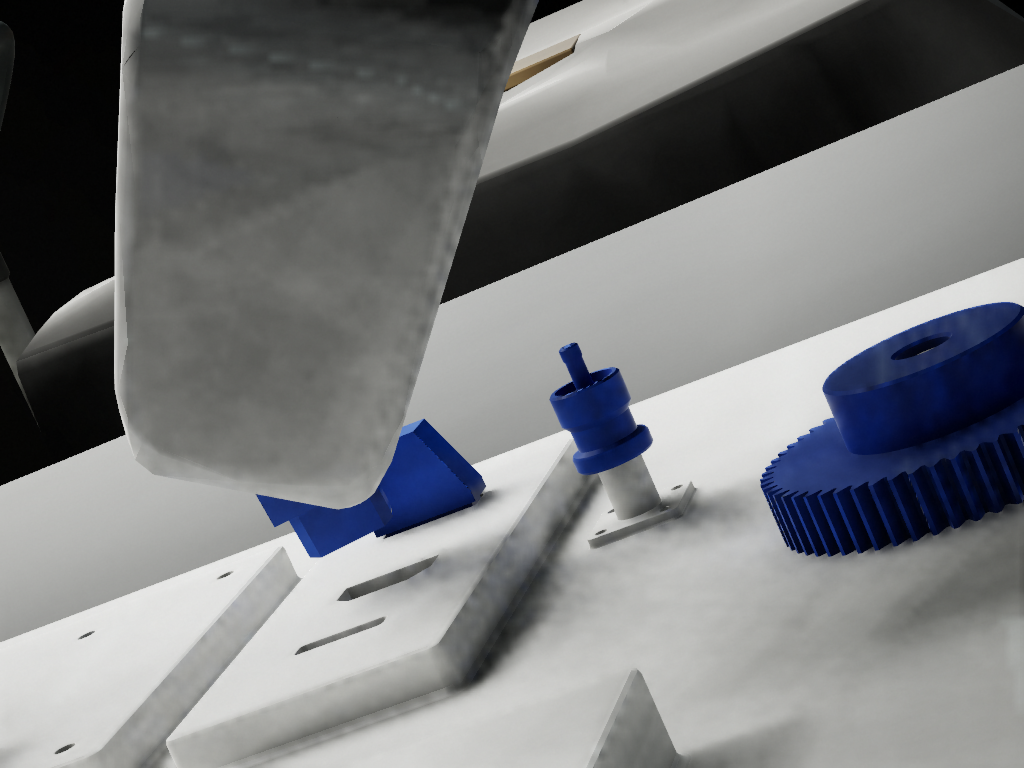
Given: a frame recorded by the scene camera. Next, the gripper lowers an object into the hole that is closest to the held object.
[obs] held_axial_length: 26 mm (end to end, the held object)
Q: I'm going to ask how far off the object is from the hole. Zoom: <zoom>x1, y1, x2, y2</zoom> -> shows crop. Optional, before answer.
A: <zoom>240, 440, 460, 660</zoom>
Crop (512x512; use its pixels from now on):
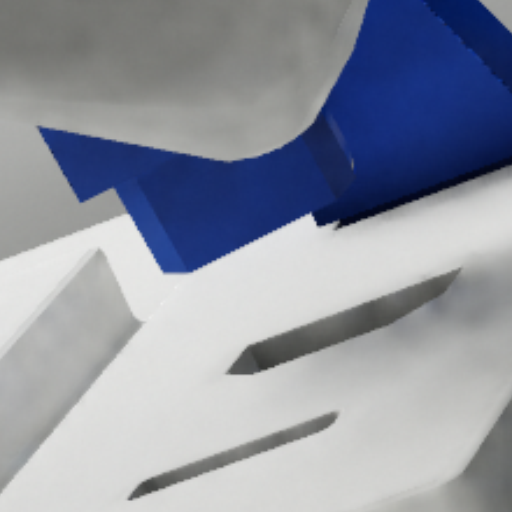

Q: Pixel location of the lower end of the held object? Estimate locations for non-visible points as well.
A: (257, 214)

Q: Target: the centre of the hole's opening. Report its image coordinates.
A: (341, 324)

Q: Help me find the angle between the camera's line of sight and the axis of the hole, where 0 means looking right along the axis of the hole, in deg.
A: 78°

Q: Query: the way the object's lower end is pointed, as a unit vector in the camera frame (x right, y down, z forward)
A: [0.42, 0.81, 0.41]

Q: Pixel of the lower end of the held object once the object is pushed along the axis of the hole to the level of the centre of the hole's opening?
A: (305, 320)

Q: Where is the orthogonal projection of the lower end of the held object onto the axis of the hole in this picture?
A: (292, 216)

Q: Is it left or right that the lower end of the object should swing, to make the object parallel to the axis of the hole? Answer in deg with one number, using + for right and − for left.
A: -4

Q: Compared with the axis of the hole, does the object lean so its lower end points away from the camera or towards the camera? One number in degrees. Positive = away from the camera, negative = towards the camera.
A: 15

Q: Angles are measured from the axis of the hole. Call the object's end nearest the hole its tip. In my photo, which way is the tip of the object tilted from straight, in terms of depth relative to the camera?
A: Away from the camera

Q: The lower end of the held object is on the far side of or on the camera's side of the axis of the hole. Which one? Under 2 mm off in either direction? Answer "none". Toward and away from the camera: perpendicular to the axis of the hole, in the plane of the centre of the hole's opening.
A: Far side

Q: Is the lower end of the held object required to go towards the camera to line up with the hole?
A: Yes
